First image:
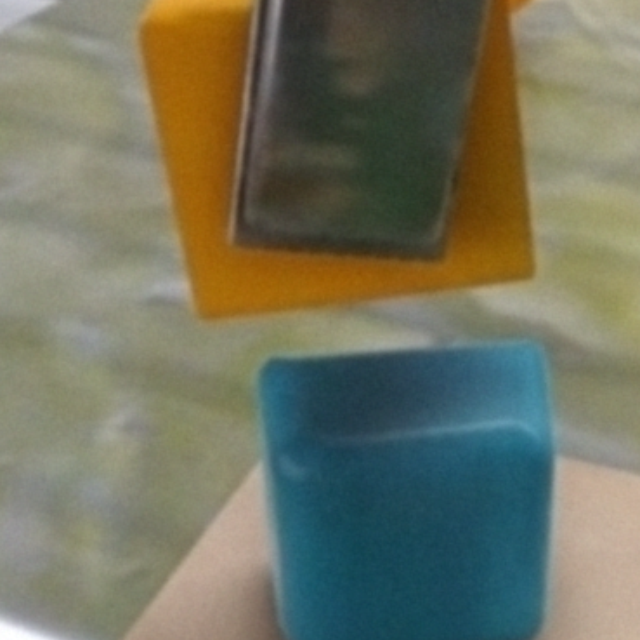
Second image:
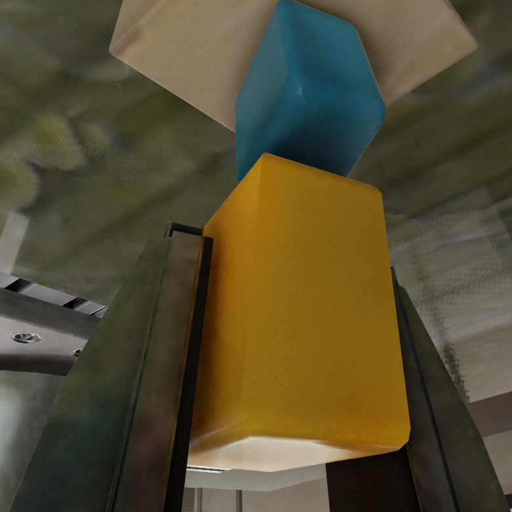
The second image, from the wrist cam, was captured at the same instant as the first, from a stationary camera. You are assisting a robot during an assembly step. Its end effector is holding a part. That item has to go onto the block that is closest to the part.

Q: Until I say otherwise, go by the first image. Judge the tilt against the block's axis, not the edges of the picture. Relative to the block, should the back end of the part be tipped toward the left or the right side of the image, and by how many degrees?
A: Toward the right side, 7 degrees
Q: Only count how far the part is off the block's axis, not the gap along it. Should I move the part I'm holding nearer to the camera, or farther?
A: I should move it nearer.
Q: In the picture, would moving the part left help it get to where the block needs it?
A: No
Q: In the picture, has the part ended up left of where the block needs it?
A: Yes
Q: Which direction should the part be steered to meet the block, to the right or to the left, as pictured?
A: It should be steered to the right.
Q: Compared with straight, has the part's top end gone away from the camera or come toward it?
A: Away
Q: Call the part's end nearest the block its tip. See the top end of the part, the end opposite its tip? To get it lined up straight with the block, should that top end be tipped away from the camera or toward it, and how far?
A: Toward the camera, 6 degrees.
